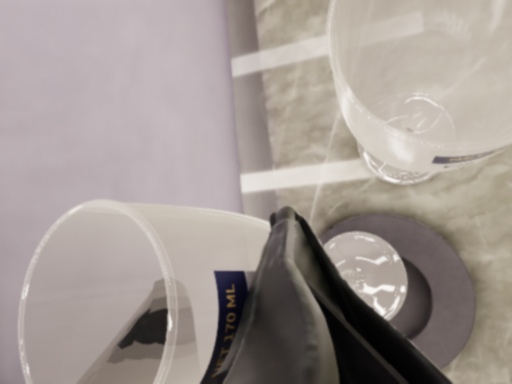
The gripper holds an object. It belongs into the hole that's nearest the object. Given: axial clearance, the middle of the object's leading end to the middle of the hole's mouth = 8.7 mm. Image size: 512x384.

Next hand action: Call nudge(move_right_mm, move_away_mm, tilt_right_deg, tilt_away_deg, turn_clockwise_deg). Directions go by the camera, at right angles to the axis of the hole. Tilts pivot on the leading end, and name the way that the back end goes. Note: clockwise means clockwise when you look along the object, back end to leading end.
nudge(17.6, 13.1, 12, 10, 0)
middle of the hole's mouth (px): (380, 298)
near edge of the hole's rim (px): (388, 252)
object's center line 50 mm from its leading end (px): (336, 281)
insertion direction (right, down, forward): [0.33, -0.04, 0.94]
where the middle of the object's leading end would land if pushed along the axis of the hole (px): (358, 275)
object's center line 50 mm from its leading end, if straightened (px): (351, 300)
